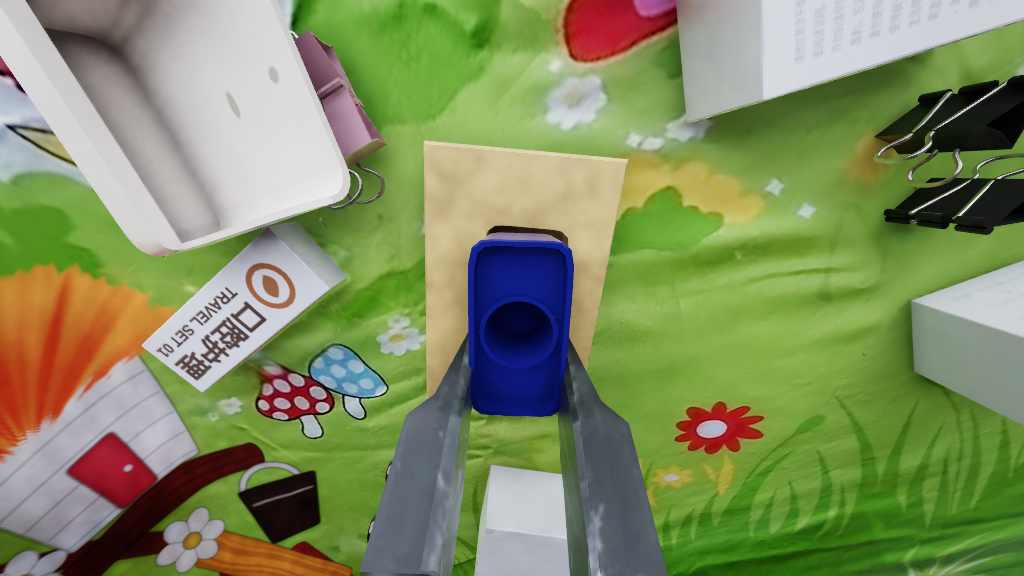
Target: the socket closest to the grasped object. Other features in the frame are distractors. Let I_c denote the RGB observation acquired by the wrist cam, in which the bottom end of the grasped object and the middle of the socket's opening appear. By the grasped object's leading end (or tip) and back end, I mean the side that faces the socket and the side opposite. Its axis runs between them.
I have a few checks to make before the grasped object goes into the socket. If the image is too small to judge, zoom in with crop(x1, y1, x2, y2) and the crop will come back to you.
crop(360, 150, 620, 410)
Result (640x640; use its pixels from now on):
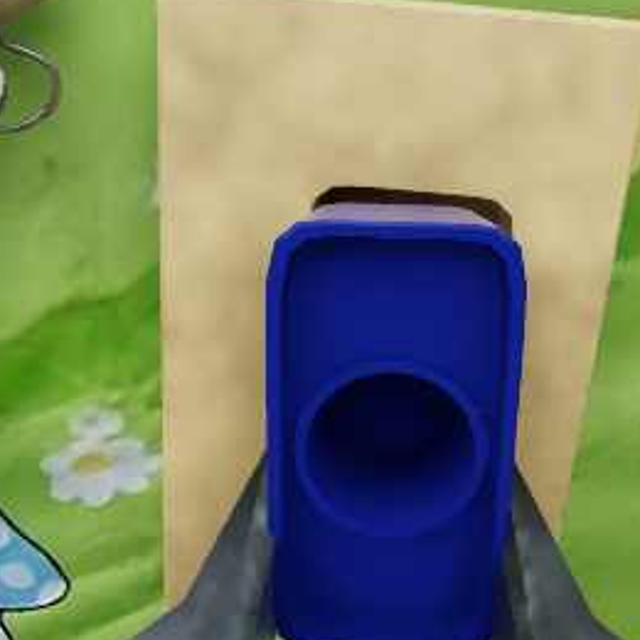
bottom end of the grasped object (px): (389, 378)
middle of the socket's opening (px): (395, 375)
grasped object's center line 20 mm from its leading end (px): (390, 439)
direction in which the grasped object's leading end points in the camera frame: [0.01, -0.28, 0.96]
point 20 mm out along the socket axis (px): (398, 445)
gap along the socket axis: 1.8 mm
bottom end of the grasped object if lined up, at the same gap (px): (396, 380)
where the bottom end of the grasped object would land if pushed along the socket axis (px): (389, 373)
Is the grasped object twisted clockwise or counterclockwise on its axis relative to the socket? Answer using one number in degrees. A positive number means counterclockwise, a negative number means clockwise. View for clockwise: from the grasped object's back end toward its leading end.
3
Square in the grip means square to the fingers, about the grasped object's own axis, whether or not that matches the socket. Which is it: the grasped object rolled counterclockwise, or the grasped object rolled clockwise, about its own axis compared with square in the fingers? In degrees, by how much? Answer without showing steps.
counterclockwise, 1°
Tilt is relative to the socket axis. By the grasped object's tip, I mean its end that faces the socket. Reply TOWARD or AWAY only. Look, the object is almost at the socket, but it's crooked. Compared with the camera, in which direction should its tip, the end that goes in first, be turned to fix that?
TOWARD
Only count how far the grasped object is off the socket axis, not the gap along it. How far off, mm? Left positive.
0.9 mm
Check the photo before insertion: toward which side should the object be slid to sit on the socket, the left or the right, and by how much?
The right, 0.9 mm
